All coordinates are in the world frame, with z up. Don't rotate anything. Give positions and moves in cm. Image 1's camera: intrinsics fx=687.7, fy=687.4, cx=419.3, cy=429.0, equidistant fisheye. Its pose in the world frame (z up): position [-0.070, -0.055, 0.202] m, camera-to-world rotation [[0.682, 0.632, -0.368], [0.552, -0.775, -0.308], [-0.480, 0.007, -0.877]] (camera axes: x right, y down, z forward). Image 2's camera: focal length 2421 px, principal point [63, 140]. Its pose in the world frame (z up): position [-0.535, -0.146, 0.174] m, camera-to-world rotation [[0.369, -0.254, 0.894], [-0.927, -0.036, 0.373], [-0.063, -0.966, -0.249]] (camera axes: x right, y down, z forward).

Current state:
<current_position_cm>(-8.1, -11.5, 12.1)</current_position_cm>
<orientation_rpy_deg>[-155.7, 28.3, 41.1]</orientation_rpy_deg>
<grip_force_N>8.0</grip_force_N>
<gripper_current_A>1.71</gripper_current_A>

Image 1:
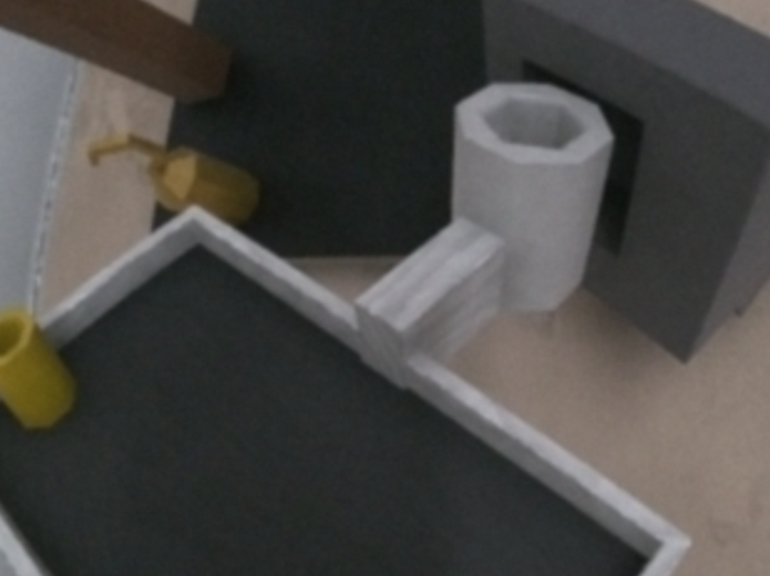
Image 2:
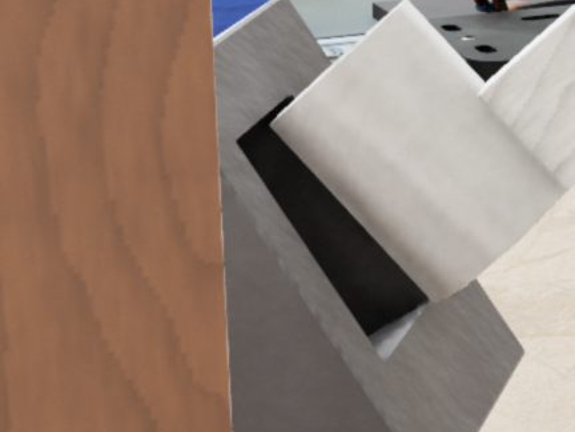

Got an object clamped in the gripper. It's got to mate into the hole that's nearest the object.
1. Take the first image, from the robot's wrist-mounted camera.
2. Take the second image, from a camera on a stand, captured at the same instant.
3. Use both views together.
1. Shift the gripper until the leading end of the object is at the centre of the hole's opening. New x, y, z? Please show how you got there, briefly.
Now at (-8.1, -11.5, 12.1)
Move by (0.0, 0.4, -0.3)
x: -8.1 + 0.0 = -8.1
y: -11.5 + 0.4 = -11.1
z: 12.1 - 0.3 = 11.8
So: (-8.1, -11.1, 11.8)
